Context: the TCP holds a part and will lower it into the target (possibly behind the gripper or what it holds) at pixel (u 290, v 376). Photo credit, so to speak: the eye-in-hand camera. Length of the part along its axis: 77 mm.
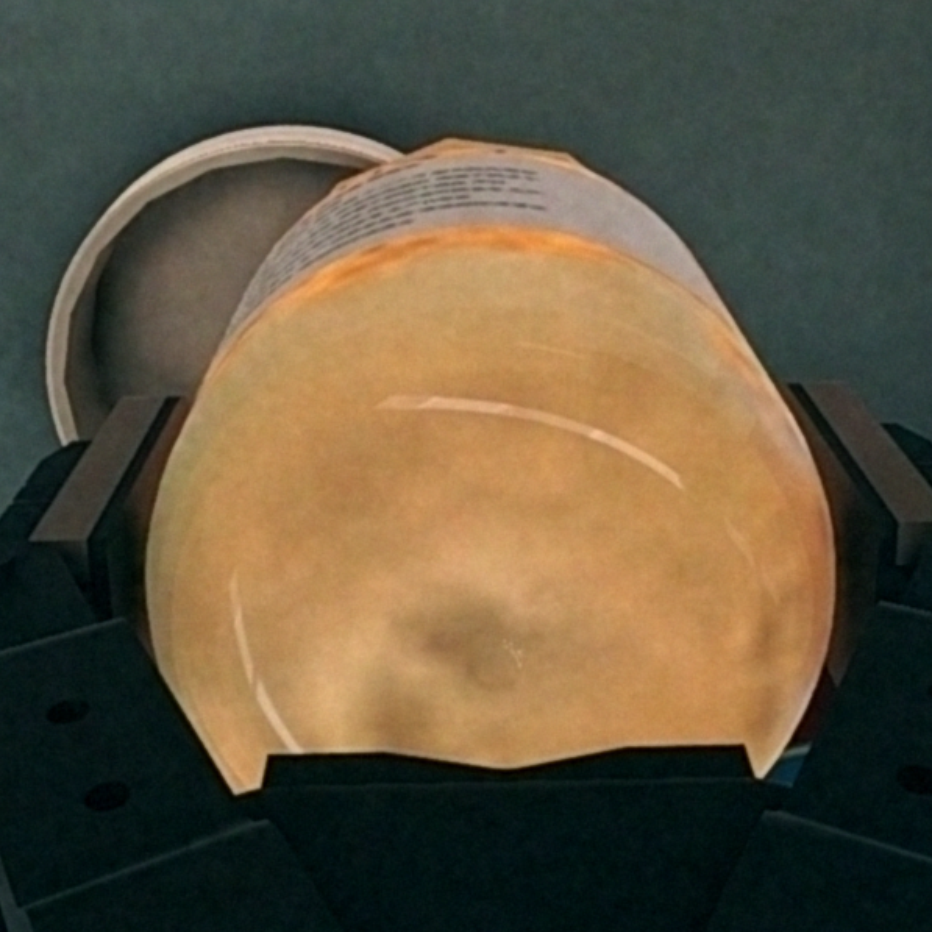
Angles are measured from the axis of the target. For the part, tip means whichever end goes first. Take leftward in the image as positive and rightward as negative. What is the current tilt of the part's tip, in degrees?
-4°
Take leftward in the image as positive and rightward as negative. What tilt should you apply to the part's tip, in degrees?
4°
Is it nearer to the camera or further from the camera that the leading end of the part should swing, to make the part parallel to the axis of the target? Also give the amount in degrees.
further, 1°
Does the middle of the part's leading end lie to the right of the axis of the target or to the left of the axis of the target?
right
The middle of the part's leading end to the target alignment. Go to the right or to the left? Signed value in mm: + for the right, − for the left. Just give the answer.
-27
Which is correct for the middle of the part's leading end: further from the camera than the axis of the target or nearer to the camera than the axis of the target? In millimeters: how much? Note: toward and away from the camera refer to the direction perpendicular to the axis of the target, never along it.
nearer, 3 mm
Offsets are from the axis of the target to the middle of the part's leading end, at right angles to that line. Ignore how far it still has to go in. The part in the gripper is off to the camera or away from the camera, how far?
To the camera, 3 mm.
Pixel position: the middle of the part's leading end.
(477, 353)
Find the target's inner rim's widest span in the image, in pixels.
445 px
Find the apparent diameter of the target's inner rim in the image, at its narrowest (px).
415 px
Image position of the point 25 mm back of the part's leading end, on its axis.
(481, 424)
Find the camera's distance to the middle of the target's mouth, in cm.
19.7 cm
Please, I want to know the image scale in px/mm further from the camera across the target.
6.5
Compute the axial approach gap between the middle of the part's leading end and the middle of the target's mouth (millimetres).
4 mm
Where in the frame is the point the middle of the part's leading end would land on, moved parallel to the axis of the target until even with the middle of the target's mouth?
(474, 344)
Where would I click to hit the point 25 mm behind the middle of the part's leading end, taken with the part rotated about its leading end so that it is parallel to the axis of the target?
(494, 420)
